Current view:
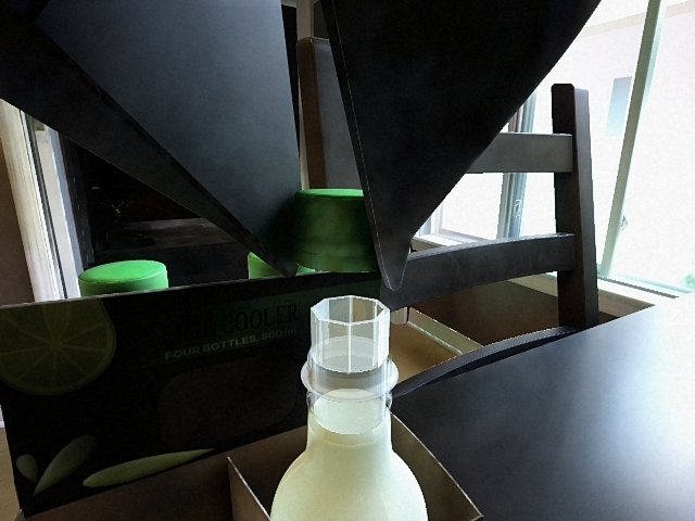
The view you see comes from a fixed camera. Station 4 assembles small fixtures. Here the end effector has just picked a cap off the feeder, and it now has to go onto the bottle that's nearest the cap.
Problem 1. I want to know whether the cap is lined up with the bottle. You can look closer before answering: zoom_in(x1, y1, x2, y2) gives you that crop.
zoom_in(210, 170, 430, 390)
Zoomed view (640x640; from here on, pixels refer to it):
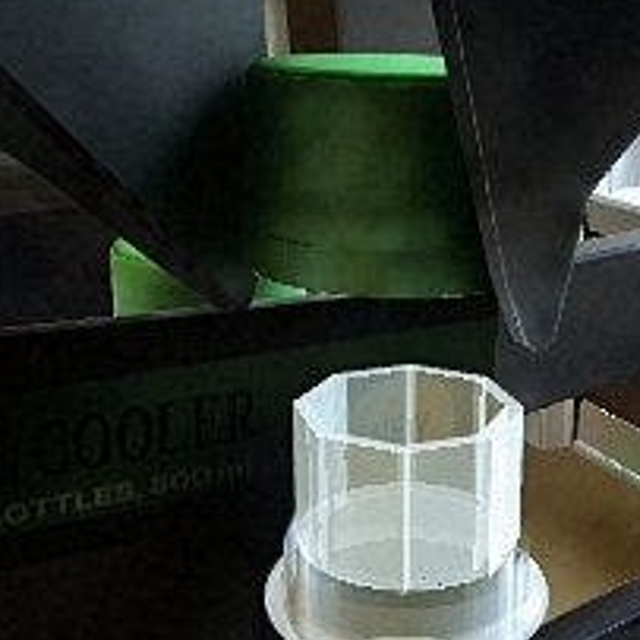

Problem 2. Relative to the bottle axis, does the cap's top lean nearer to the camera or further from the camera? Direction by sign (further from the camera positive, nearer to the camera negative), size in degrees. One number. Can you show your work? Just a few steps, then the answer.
If it were straight, the cap would be seen about 75° from end-on
It's seen about 76° from end-on
Its top leans 76 - 75 = 1° further from the camera, so its leading end points nearer to the camera
So: +1

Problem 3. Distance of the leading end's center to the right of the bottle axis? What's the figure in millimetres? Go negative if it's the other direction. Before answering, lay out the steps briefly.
Leading end at [390, 259], bottle at [407, 404]
Gap along the axis ≈ 13.6 mm
Pushed straight on, it lands at [390, 406]
Its miss has a component of 16.2 px to the left
Scale that way ≈ 11.12 px/mm
Offset = 16.2 / 11.12 = 1.5 mm
So: -1.5
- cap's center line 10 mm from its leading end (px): [394, 143]
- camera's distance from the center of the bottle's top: 10.4 cm
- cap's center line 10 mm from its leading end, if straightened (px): [390, 143]
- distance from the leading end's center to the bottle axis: 1.5 mm
